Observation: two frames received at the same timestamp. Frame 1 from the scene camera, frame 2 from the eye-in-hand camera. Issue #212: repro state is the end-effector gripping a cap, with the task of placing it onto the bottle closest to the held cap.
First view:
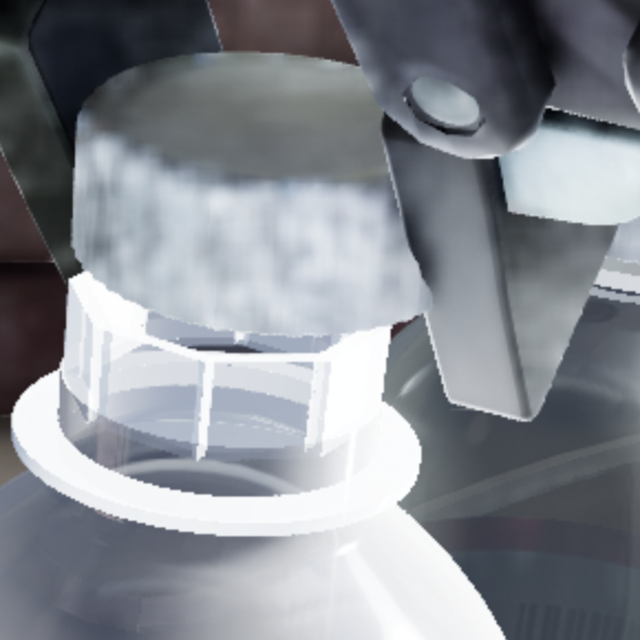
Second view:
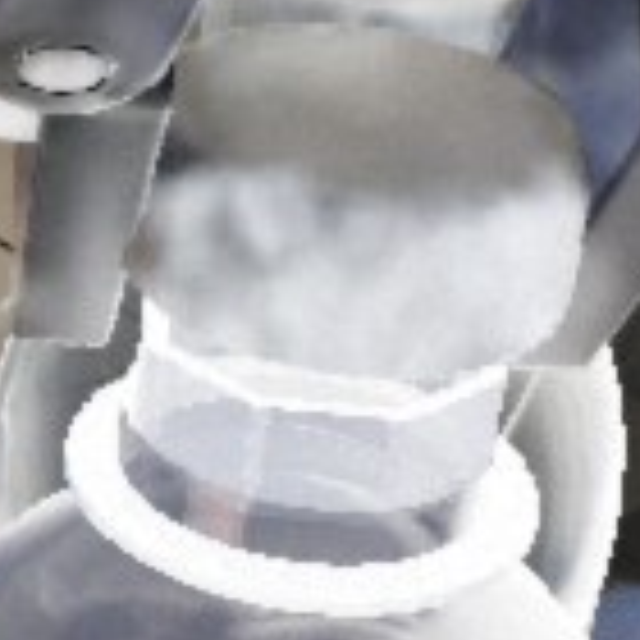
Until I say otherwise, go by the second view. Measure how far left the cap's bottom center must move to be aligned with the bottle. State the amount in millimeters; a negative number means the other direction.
0.4

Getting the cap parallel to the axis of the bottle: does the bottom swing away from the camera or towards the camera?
towards

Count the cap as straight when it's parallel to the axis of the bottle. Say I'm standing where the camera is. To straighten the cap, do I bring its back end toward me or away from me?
Away
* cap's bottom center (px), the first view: [268, 254]
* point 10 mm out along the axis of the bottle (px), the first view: [241, 175]
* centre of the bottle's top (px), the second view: [320, 327]
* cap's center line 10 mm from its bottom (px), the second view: [361, 127]
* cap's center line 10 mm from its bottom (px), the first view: [277, 130]

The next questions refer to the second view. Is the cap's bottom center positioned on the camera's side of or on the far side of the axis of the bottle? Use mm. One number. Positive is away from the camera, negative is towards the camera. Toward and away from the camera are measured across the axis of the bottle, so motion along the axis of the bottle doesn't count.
3.7

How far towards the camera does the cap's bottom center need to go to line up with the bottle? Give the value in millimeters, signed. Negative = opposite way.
3.7
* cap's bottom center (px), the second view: [337, 262]
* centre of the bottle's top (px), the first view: [230, 301]
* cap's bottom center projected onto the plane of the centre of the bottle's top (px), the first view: [264, 292]
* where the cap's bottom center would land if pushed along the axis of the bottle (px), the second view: [331, 303]

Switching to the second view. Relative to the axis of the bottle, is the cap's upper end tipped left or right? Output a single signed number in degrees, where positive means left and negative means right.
-1
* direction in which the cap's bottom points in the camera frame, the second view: [-0.04, 0.84, 0.54]
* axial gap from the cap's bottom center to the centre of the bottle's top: 3.1 mm

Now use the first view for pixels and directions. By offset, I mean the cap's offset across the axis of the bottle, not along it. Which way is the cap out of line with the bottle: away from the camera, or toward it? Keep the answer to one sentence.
It is out of line away from the camera.

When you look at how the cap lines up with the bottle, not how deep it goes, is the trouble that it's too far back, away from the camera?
Yes
